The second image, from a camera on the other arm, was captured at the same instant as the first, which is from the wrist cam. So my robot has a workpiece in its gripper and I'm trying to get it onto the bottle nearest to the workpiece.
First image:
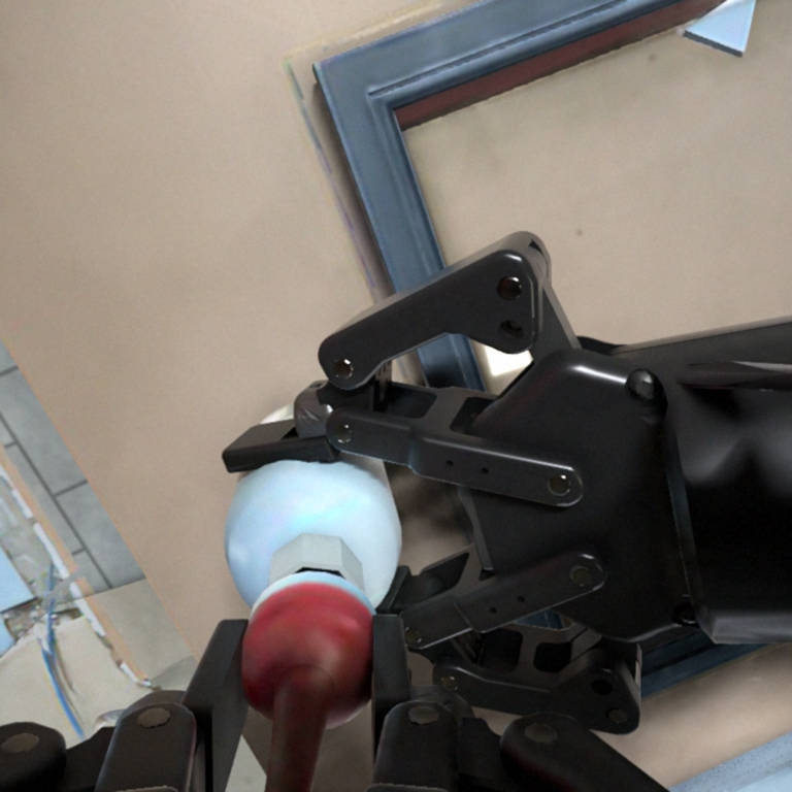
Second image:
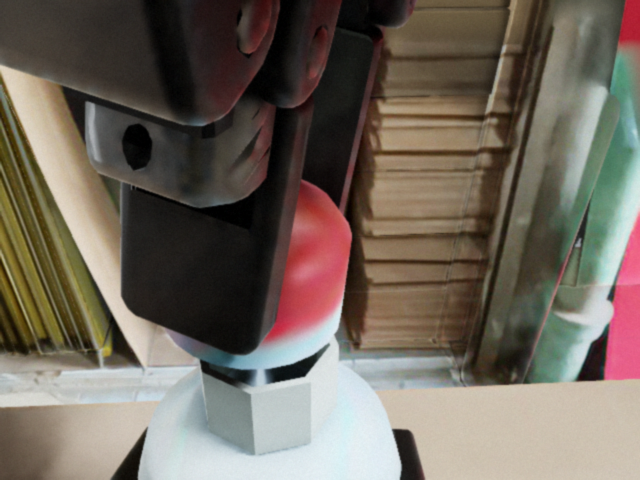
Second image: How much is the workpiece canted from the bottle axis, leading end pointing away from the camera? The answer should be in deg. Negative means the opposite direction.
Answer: -2
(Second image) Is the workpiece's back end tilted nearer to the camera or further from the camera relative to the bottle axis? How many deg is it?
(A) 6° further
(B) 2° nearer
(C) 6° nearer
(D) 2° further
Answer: D
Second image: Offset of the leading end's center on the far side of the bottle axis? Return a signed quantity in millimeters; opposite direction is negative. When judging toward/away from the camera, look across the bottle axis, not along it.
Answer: 1.0
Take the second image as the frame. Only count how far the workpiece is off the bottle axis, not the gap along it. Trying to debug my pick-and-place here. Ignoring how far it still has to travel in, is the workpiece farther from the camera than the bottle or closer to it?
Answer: Farther
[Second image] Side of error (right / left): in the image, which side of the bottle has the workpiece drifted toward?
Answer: Left
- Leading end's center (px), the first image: (314, 630)
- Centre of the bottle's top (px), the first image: (314, 607)
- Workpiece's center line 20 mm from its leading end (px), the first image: (306, 680)
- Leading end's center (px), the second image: (253, 307)
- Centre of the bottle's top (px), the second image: (265, 338)
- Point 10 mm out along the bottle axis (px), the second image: (263, 294)
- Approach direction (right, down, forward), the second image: [-0.01, 0.83, 0.56]
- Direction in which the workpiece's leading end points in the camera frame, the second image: [-0.11, 0.85, 0.51]
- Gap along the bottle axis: 6.4 mm
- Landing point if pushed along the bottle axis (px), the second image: (255, 335)
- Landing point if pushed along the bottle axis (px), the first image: (314, 614)
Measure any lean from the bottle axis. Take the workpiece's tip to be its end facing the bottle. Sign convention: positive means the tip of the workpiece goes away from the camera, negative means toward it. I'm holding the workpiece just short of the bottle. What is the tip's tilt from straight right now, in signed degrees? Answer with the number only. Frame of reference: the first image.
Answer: 4
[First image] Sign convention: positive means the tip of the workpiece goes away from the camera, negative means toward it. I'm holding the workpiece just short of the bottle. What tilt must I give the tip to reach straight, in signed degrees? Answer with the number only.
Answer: -4
